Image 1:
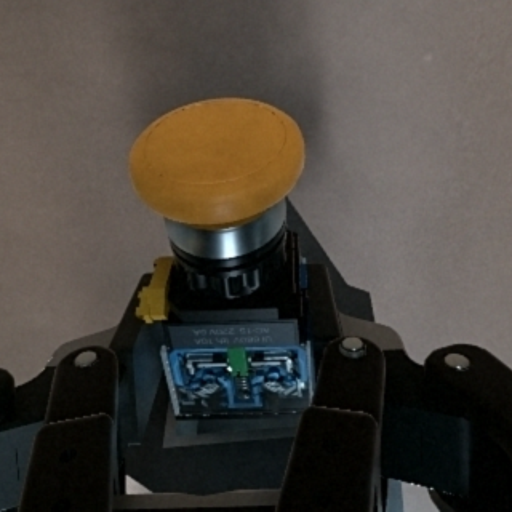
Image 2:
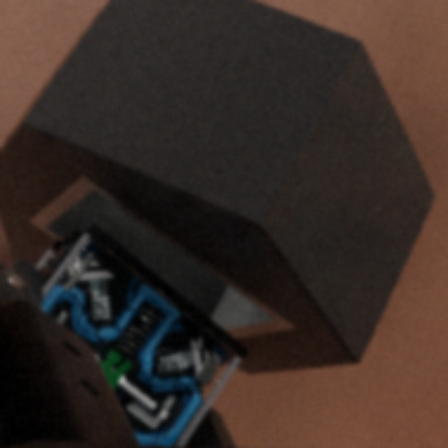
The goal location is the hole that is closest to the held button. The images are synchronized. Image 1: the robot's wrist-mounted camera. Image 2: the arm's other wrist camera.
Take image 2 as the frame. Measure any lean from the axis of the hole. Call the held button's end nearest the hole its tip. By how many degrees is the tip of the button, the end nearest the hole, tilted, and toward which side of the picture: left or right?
5° to the right
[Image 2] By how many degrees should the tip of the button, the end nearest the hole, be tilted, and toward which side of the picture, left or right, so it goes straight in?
5° to the left
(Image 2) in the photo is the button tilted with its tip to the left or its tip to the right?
right
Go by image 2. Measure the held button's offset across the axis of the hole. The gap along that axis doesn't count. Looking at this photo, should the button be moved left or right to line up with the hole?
It should be moved left.
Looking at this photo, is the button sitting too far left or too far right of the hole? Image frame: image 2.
It's sitting too far right.
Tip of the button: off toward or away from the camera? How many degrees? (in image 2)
Toward, 3°
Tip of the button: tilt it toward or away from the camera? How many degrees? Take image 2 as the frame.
Away, 3°
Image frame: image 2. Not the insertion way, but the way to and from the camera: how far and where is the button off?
3 mm too close to the camera
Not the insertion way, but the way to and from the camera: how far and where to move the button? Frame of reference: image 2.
3 mm farther from the camera
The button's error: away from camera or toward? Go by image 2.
Toward the camera.
